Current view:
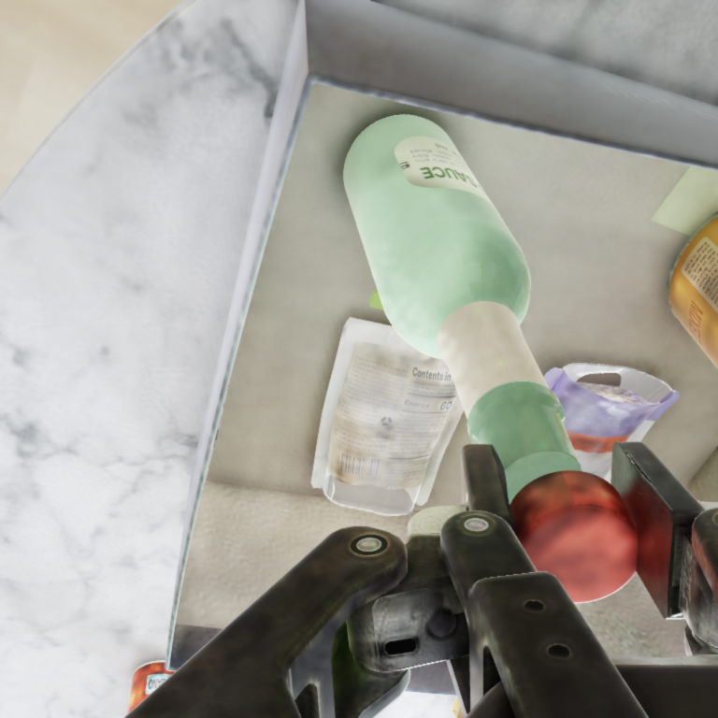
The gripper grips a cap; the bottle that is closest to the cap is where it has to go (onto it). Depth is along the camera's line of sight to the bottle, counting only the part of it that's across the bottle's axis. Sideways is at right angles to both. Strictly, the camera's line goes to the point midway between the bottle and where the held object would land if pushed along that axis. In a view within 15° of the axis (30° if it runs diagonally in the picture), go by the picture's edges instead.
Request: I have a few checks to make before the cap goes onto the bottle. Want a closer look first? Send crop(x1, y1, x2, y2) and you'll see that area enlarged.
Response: crop(450, 390, 690, 630)
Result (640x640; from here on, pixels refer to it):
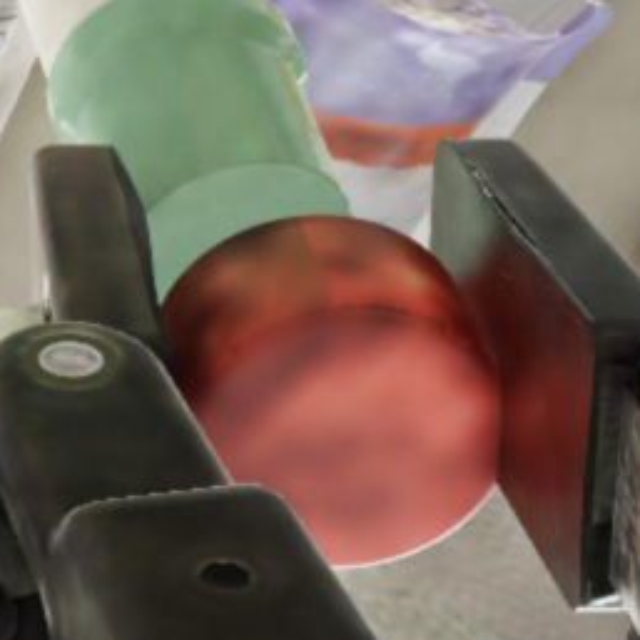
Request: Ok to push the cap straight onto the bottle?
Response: No. Tilt the cap's tail end 16 degrees away from the camera, pivoting on its leading end. Shift the cap 2.3 mm left. Then push it straight on.
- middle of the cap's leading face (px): [307, 344]
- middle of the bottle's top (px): [239, 246]
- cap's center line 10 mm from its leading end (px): [336, 419]
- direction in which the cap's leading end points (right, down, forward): [0.03, -0.39, 0.92]
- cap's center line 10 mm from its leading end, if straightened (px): [347, 443]
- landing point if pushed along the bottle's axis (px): [264, 238]
